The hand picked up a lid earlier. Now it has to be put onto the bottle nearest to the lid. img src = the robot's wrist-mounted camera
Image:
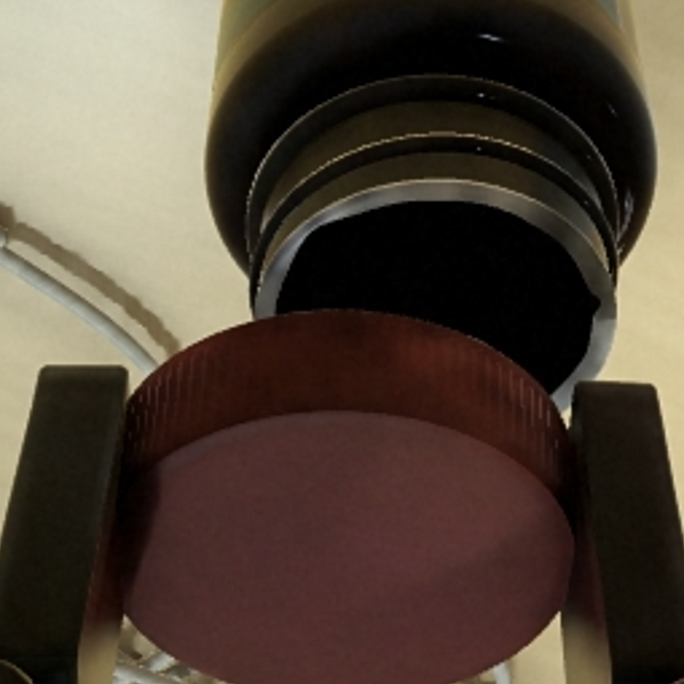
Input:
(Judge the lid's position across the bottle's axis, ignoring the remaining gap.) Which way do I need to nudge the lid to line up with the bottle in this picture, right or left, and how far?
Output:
Right, 8.7 mm
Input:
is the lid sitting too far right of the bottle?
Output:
no
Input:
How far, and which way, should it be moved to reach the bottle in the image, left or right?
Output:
8.7 mm right
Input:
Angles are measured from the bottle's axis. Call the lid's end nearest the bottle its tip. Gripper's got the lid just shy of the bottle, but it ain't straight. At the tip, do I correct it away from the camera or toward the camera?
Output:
Away
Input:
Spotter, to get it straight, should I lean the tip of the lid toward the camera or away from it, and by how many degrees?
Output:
Away from the camera, 4°
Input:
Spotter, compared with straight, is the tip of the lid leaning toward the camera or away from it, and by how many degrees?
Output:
Toward the camera, 4°
